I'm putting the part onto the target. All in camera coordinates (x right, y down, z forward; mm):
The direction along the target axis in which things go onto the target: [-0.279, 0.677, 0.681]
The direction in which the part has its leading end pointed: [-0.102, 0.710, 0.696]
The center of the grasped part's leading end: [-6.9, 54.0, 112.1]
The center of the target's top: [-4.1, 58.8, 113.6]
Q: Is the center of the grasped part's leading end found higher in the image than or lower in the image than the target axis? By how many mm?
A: 2 mm higher

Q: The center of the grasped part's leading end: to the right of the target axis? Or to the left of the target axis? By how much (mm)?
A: 4 mm left

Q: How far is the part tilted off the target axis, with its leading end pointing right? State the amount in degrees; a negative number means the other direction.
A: 10

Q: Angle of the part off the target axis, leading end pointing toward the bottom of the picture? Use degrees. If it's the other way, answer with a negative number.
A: 1
